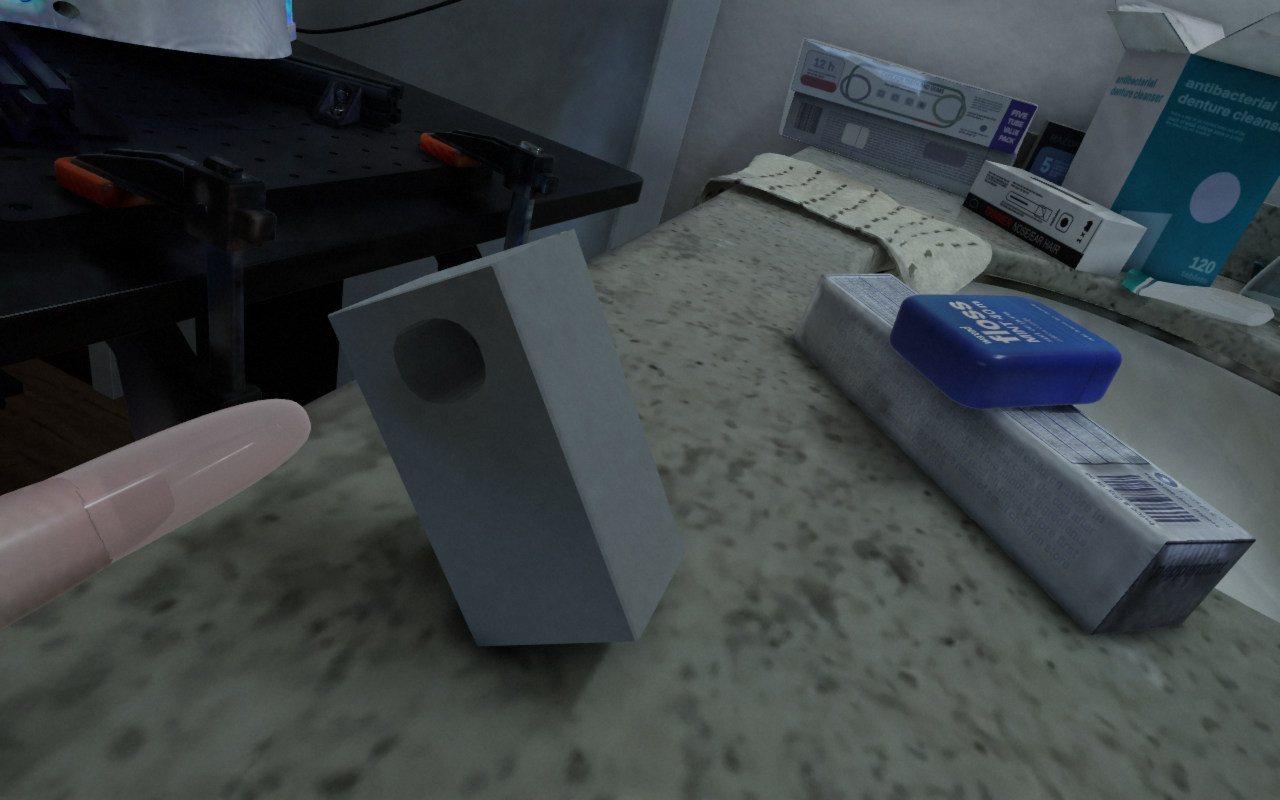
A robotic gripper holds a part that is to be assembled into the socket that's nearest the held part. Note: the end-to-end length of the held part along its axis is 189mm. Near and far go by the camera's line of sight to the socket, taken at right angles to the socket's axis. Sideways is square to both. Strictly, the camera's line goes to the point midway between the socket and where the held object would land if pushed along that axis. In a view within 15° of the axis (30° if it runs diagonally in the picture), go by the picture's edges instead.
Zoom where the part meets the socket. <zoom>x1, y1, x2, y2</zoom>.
<zoom>0, 60, 740, 800</zoom>
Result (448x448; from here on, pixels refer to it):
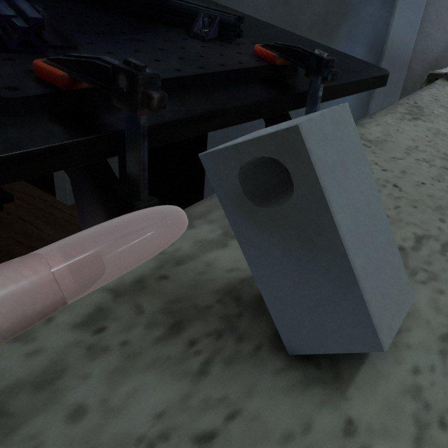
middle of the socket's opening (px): (265, 182)
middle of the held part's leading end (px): (177, 216)
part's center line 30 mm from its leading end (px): (24, 290)
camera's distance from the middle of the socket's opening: 10.9 cm
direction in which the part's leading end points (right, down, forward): [0.35, -0.34, 0.87]
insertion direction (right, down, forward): [0.35, -0.38, 0.86]
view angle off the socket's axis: 41.1 deg
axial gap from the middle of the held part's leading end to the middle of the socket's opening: 0.0182 m
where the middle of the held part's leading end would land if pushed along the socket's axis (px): (233, 186)

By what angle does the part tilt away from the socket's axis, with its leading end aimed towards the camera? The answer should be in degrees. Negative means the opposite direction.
-1.3

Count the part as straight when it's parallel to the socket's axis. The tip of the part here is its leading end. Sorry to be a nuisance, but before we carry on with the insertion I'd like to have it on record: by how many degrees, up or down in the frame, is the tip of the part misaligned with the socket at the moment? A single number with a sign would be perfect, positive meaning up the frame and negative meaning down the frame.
-2.2°

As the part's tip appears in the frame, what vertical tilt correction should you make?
Tip tilted up

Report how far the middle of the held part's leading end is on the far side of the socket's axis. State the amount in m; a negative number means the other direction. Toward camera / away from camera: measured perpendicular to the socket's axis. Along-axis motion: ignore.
0.0090

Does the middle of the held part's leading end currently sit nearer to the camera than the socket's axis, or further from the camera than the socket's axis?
further
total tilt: 2.6 deg
